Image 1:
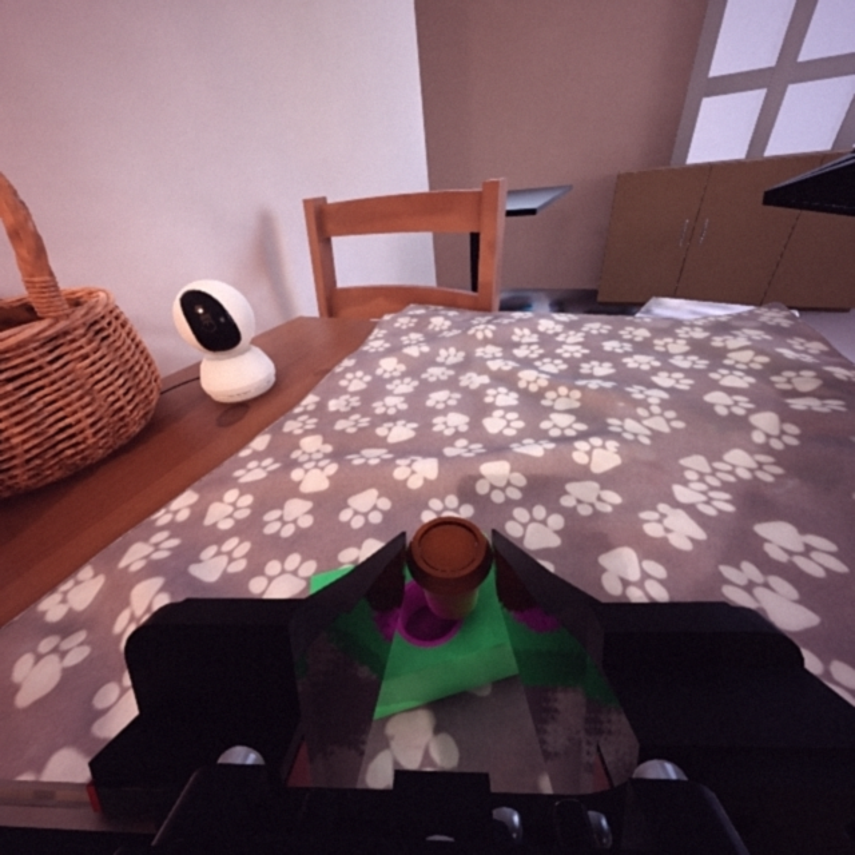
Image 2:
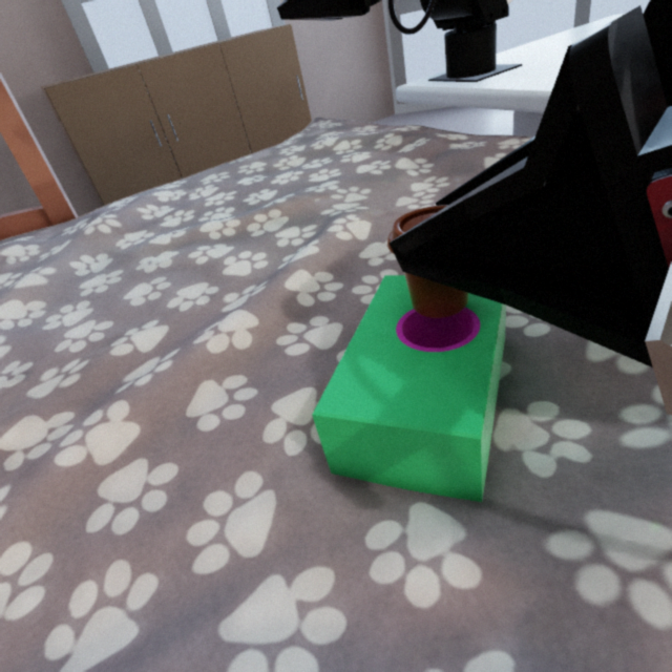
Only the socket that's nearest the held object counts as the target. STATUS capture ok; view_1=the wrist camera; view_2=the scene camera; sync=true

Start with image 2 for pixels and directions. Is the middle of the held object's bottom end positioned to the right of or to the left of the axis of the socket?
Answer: right
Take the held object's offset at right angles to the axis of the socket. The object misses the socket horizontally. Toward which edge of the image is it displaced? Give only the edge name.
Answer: right
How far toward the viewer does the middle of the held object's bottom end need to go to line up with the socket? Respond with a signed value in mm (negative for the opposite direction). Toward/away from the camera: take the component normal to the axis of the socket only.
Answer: 9.9
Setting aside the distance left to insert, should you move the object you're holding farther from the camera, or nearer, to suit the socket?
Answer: Nearer
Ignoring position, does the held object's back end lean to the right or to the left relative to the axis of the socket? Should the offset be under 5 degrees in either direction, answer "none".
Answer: none
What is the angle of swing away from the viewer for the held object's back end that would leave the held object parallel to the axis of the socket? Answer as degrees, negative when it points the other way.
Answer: -2
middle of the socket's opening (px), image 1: x=428, y=608
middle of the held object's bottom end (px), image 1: x=452, y=596
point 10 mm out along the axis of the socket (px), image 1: x=426, y=594
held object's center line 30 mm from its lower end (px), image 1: x=448, y=548
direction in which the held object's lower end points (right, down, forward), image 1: [0.08, 0.83, 0.55]
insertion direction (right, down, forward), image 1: [0.10, 0.81, 0.57]
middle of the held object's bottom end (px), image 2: x=440, y=304
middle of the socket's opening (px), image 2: x=437, y=325
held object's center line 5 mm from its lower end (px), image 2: x=439, y=292
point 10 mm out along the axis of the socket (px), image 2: x=435, y=301
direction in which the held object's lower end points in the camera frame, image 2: [0.21, 0.80, 0.56]
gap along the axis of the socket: 2.1 mm
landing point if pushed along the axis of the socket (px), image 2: x=440, y=309
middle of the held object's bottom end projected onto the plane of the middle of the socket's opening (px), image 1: x=452, y=599
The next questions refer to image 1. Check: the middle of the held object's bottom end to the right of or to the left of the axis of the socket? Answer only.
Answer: right
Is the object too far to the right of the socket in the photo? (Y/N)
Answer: Y
